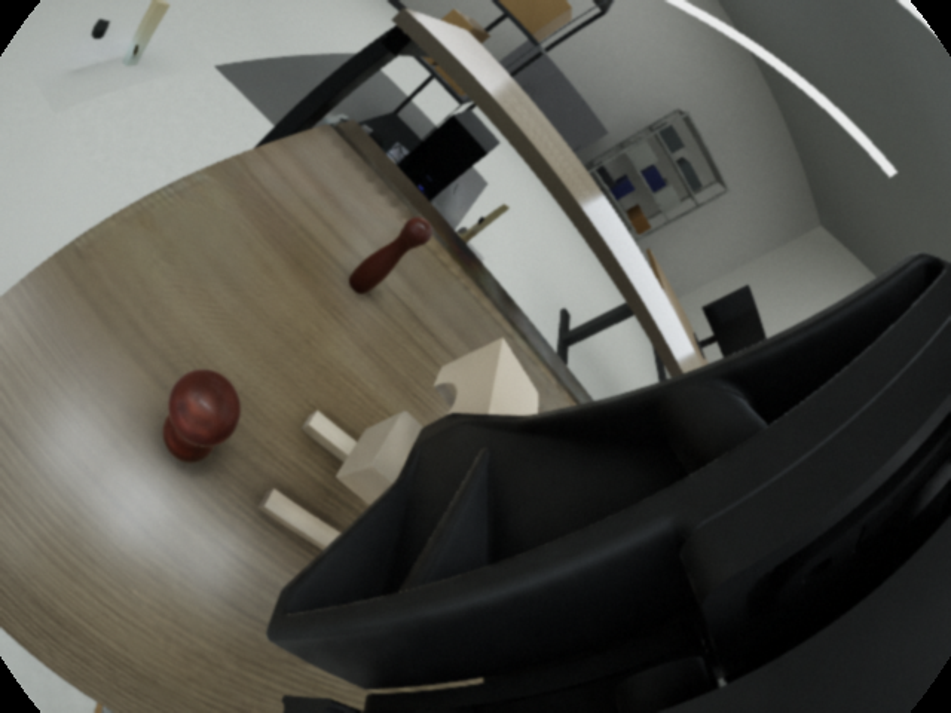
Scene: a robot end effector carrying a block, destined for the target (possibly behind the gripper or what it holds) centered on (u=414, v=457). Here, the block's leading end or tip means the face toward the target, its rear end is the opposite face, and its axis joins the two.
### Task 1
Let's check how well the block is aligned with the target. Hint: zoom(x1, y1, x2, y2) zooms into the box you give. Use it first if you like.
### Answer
zoom(310, 300, 560, 550)
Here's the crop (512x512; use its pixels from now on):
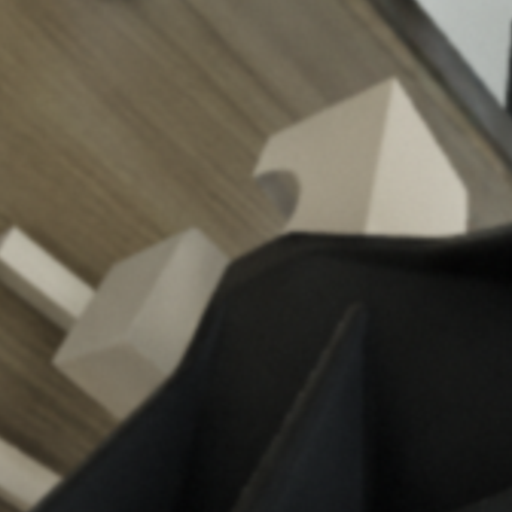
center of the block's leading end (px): (276, 293)
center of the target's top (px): (212, 323)
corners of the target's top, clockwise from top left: (194, 221), (285, 311), (233, 428), (125, 336)
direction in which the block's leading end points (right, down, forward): [-0.84, 0.40, 0.37]
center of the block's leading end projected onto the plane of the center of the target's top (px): (201, 319)

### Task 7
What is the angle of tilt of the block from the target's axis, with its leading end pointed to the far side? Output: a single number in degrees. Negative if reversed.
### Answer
-12

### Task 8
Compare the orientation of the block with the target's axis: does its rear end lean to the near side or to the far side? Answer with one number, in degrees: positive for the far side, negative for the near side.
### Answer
+12

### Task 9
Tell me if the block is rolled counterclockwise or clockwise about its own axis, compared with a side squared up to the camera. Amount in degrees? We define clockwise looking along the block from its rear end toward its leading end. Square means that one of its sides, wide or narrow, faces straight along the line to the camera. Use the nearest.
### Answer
34 deg counterclockwise

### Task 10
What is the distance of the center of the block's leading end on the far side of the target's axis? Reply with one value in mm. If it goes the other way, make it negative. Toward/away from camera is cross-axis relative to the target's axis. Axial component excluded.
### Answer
-2.3

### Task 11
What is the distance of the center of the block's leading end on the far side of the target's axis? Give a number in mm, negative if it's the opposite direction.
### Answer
-2.3
